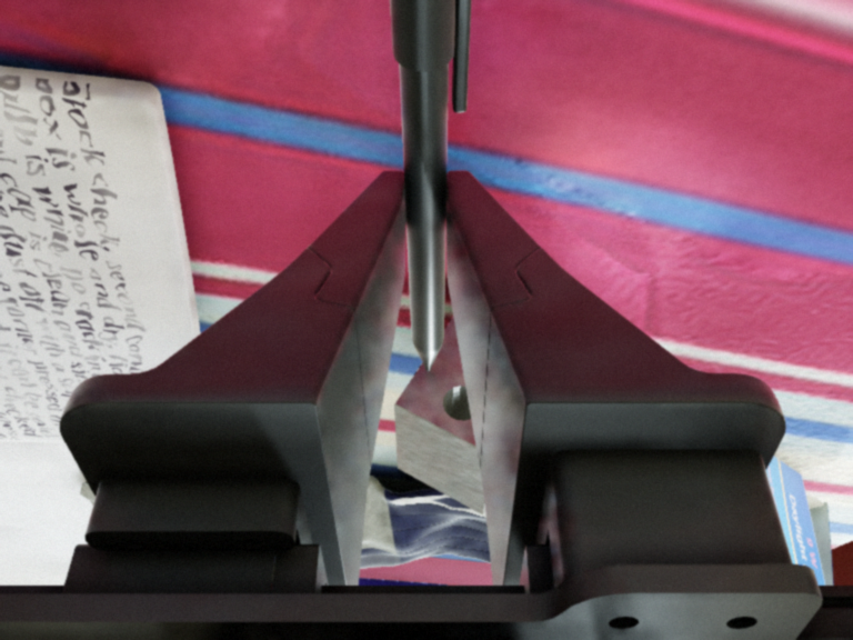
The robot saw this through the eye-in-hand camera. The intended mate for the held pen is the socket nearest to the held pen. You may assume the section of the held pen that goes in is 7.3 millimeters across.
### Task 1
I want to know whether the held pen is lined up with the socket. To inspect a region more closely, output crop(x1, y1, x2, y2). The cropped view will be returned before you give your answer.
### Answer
crop(340, 290, 500, 450)
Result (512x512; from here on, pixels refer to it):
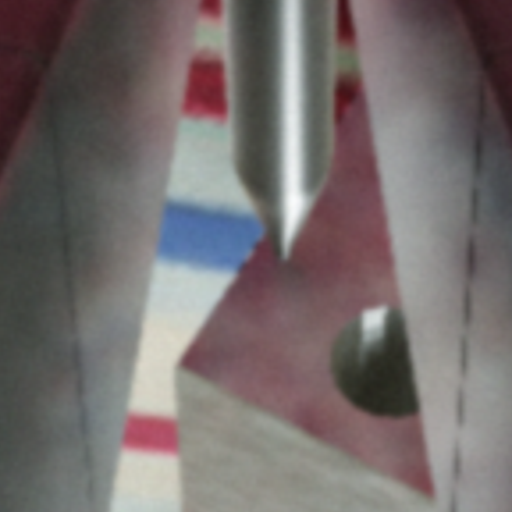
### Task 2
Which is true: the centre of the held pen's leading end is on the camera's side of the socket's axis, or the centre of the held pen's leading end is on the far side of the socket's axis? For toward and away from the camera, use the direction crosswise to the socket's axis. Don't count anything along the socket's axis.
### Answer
Far side
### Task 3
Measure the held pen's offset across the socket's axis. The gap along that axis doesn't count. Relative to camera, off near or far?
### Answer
Far
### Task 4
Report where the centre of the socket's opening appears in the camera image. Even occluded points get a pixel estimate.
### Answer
[391, 362]
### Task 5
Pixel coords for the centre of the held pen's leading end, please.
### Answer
[283, 255]
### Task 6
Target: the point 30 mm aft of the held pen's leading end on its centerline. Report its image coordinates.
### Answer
[280, 45]
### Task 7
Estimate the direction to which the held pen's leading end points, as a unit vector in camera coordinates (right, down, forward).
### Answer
[0.01, 0.52, 0.86]
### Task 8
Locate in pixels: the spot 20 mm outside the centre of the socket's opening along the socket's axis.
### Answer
[403, 230]
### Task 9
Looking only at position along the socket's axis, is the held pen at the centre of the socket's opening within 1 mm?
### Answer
Yes
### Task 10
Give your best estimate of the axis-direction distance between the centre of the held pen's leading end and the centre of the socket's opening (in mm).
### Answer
0.3 mm
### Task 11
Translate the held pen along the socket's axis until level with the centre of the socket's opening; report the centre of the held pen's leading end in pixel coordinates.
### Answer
[283, 258]
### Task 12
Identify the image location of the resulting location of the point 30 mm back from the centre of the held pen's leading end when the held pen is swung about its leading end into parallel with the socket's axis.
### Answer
[287, 39]
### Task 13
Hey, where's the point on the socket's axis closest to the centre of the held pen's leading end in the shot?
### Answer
[391, 359]
